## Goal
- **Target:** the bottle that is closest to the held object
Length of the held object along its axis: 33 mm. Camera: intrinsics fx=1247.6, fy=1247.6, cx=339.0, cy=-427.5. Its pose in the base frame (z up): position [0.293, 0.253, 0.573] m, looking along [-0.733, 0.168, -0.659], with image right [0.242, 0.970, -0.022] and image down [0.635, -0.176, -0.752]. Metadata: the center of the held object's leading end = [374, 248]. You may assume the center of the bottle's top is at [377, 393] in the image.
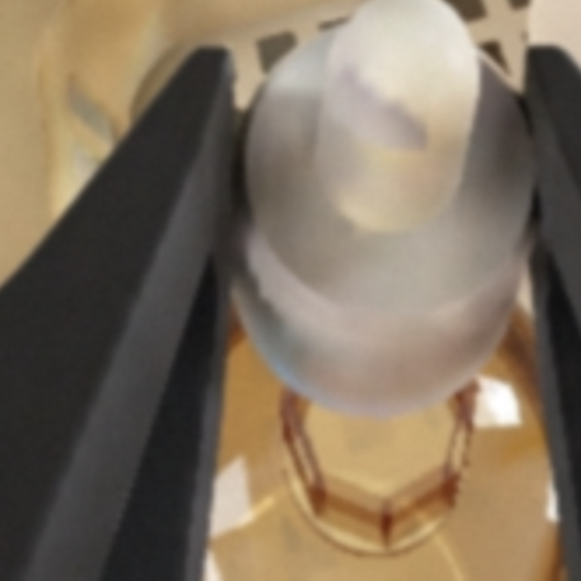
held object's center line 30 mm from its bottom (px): [375, 80]
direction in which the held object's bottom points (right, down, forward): [0.02, 0.74, 0.67]
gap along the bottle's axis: 32.2 mm
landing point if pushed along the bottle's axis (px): [375, 374]

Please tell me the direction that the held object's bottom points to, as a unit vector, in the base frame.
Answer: [-0.01, 0.00, -1.00]

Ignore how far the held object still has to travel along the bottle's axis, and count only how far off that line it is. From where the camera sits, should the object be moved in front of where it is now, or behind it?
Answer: in front

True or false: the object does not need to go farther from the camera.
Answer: True

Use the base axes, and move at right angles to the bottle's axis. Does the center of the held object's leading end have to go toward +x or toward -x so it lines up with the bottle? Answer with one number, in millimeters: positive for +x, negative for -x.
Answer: 1.7

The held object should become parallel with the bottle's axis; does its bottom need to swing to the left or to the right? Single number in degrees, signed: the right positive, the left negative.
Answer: 0

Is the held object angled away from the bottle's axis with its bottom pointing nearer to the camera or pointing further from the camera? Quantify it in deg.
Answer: further, 1°

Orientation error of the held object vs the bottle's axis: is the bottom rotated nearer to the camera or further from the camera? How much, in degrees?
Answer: further, 1°

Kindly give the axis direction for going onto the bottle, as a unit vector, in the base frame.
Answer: [0.00, 0.00, -1.00]
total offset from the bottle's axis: 1.7 mm
